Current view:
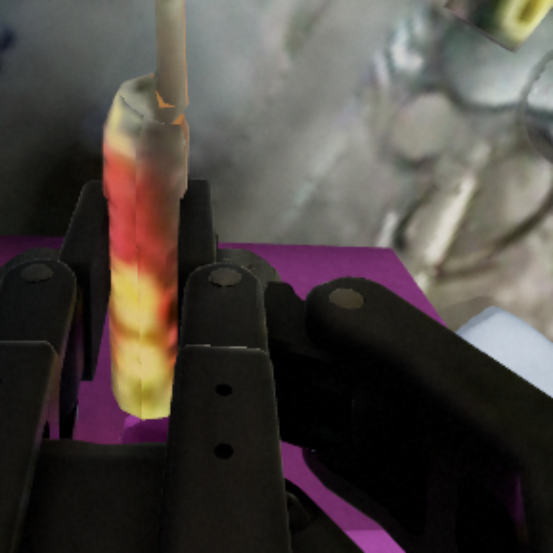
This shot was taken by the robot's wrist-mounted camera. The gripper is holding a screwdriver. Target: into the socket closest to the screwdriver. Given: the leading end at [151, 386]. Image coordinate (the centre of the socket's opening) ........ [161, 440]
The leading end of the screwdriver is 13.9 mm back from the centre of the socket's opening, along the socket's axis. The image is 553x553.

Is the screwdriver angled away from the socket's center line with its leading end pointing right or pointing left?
right
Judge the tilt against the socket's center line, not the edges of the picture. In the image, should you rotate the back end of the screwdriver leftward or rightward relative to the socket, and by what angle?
Rightward, 8°
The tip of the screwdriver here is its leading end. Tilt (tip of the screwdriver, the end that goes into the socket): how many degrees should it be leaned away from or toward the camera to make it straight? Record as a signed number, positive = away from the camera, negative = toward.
-3°
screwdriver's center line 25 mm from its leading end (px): [147, 293]
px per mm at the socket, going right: 4.3
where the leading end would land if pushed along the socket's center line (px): [144, 437]
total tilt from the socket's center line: 8°
